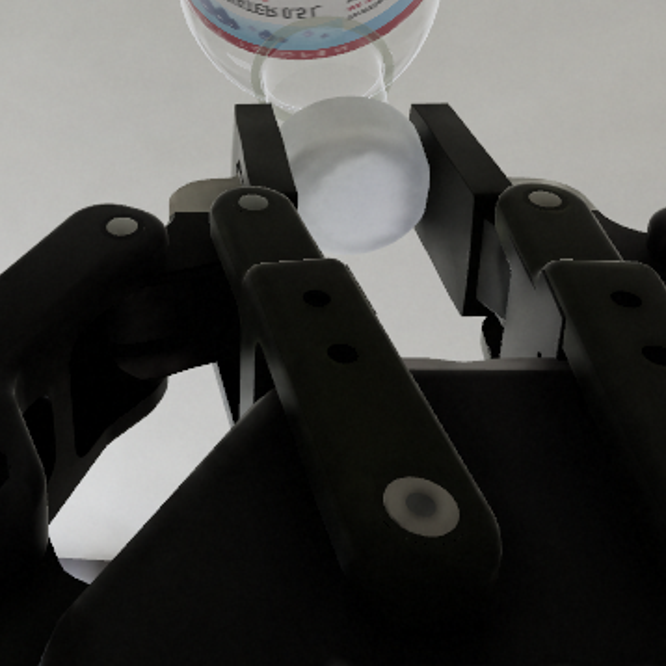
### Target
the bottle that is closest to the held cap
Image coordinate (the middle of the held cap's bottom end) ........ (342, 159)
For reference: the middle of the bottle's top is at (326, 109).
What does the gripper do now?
Tilt the held cap's tail end 4° left and 7° to the far side, pivoting on its leading end. Shift the held cap 1.5 mm left and 5.9 mm to the near side. Then guide it straight on.
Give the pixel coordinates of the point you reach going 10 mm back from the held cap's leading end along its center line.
(351, 193)
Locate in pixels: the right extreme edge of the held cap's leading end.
(420, 146)
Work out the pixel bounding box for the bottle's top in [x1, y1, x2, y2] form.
[266, 62, 388, 153]
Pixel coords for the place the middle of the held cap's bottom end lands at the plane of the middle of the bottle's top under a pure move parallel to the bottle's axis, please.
(338, 131)
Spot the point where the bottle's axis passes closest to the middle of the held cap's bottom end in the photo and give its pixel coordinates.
(330, 137)
